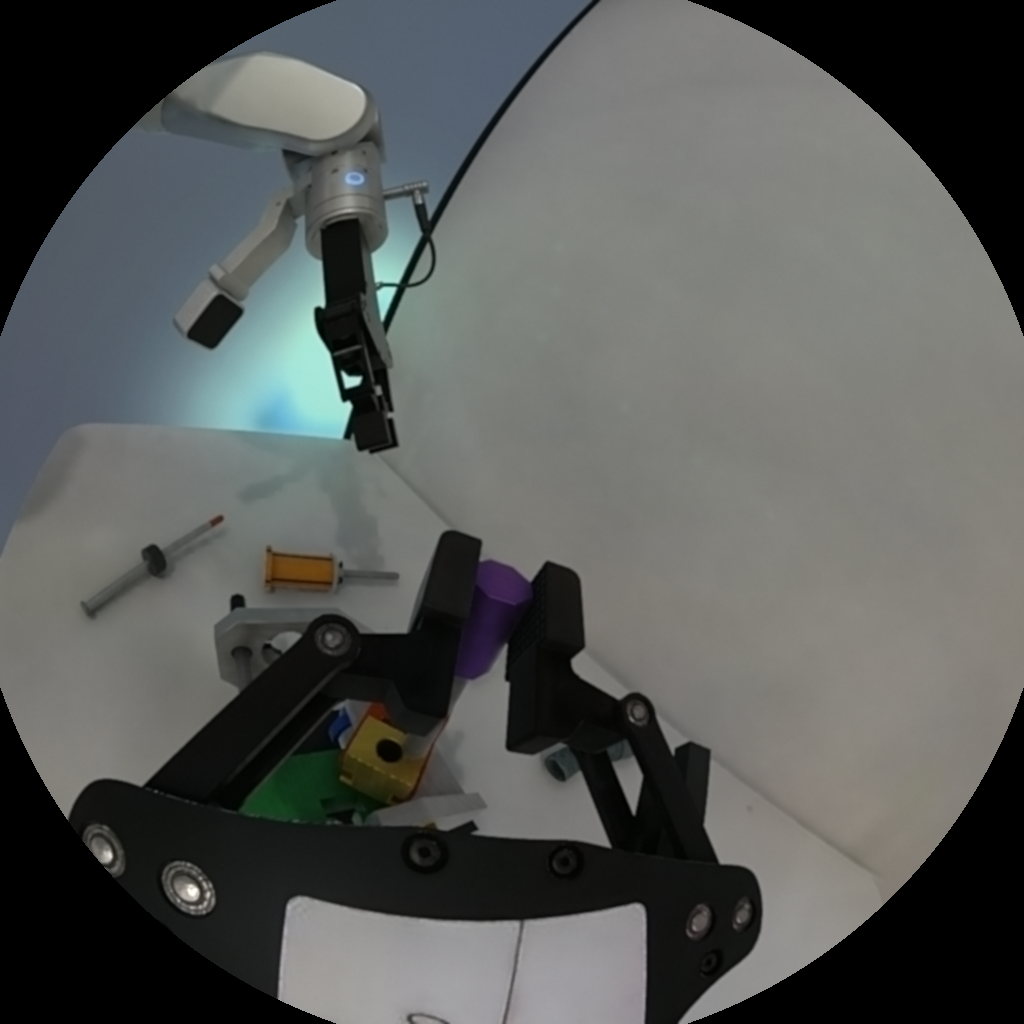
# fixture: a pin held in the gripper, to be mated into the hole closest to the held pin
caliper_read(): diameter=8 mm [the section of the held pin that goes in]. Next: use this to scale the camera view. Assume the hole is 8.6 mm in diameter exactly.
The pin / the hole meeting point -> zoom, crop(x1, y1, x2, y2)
crop(370, 710, 470, 810)
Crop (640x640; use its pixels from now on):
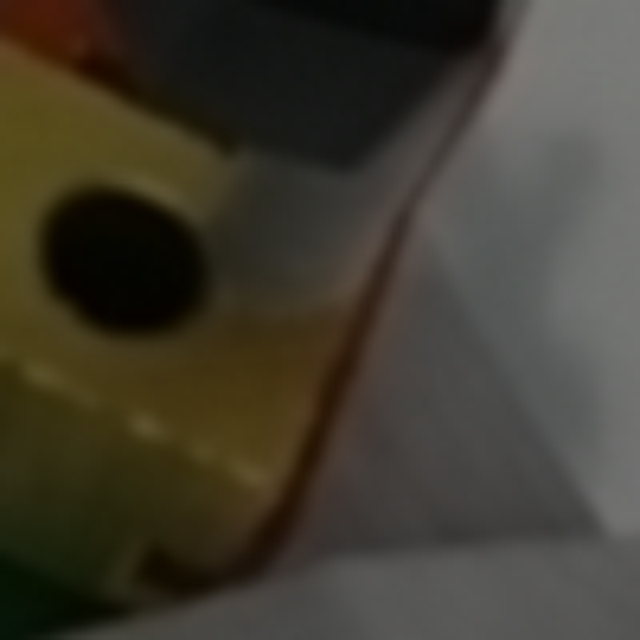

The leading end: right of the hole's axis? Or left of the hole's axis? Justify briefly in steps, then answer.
Leading end at (268, 272), hole at (125, 257)
Gap along the axis ≈ 4.8 mm
Pushed straight in, it lands at (247, 309)
Its miss has a component of 131.9 px right
Scale that way ≈ 19.45 px/mm
Offset = 131.9 / 19.45 = 6.8 mm
Final answer: Right

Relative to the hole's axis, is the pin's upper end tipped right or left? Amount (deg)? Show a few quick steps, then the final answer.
Leading end at (268, 272)
10 mm back along its center line: (312, 189)
If it were straight, that would be at (315, 186)
The difference has a component of 1.6 px left
At about 21.16 px/mm, that's 1.6 / 21.16 = 0.1 mm
Its upper end leans asin(0.1 / 10) = 1° that way, so its leading end points right
Final answer: Left, 1 degree

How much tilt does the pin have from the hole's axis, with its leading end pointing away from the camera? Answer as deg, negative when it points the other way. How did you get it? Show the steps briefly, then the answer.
Leading end at (268, 272)
10 mm back along its center line: (312, 189)
If it were straight, that would be at (315, 186)
The difference has a component of 3.9 px towards the camera
At about 16.63 px/mm, that's 3.9 / 16.63 = 0.2 mm
Its upper end leans asin(0.2 / 10) = 1° that way, so its leading end points away from the camera
Final answer: 1

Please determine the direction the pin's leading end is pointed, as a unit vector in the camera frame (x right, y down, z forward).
[-0.40, 0.84, 0.36]

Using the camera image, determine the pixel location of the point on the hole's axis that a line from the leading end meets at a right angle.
(143, 219)
